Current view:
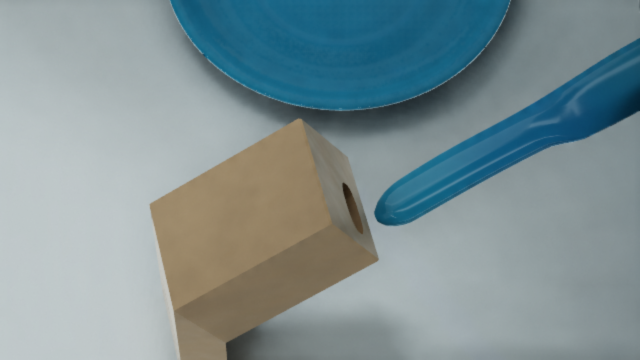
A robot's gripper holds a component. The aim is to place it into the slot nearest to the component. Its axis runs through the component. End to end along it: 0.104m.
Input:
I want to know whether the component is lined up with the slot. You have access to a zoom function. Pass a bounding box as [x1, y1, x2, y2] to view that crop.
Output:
[300, 90, 540, 330]
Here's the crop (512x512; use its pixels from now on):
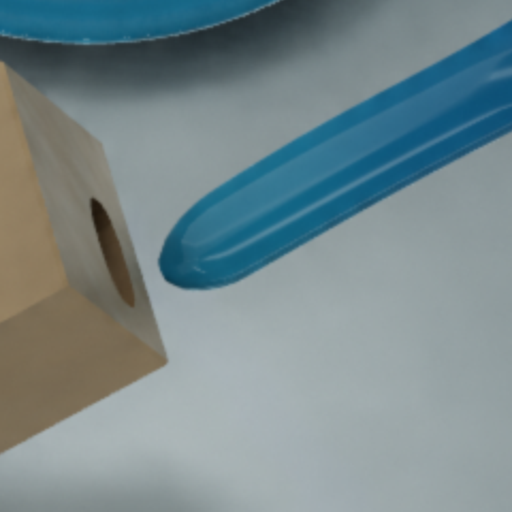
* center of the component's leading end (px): (164, 270)
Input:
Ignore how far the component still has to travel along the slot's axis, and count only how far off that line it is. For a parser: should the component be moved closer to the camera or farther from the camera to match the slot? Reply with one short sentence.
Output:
It should be moved closer to the camera.
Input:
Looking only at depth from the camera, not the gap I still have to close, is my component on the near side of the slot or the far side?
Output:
It's on the far side.
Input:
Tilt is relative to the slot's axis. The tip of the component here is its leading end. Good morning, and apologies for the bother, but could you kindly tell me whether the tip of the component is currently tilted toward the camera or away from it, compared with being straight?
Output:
Away
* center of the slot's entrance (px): (112, 252)
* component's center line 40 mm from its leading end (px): (471, 97)
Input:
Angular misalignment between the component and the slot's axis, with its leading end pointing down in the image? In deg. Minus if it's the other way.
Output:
1
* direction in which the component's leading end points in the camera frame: [-0.81, 0.47, 0.35]
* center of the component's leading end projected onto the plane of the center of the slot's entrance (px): (150, 278)
